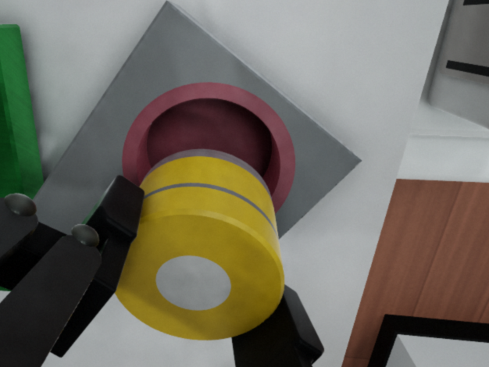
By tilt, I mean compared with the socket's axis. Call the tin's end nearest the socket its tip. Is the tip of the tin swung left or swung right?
It's swung right.
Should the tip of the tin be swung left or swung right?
It should be swung left.
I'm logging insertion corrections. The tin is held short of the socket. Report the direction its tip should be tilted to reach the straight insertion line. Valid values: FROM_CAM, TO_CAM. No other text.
FROM_CAM
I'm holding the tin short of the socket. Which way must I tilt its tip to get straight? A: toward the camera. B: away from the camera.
B
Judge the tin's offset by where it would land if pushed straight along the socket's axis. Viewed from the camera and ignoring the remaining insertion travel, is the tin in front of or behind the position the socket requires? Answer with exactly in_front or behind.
behind
